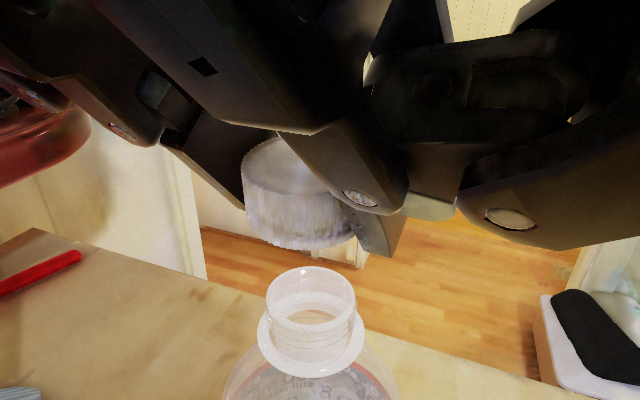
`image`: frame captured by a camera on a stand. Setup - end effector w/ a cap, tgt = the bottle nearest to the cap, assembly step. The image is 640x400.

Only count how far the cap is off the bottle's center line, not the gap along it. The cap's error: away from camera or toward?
Away from the camera.
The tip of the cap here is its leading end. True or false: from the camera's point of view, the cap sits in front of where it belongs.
False
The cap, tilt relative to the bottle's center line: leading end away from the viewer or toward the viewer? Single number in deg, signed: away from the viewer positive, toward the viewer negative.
5
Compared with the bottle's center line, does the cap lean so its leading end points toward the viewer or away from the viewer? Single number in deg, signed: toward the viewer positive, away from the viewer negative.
-5
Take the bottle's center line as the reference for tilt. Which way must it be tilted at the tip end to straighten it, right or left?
left
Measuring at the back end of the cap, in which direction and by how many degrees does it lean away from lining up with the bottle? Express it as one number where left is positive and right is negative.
+2°
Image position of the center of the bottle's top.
[310, 294]
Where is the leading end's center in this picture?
[308, 210]
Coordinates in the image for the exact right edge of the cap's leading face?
[369, 209]
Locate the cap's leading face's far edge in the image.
[308, 178]
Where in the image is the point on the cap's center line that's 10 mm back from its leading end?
[306, 176]
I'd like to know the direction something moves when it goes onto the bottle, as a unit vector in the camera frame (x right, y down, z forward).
[-0.01, 0.87, 0.49]
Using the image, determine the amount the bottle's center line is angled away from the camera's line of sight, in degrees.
47
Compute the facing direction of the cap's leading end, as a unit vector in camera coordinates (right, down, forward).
[0.01, 0.82, 0.57]
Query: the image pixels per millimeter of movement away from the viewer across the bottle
2.5
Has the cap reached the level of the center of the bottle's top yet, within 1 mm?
No
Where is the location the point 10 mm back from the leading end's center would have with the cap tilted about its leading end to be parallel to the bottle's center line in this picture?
[308, 174]
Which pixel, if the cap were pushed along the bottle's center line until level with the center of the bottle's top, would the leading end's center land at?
[308, 292]
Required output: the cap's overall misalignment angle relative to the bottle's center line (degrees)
5
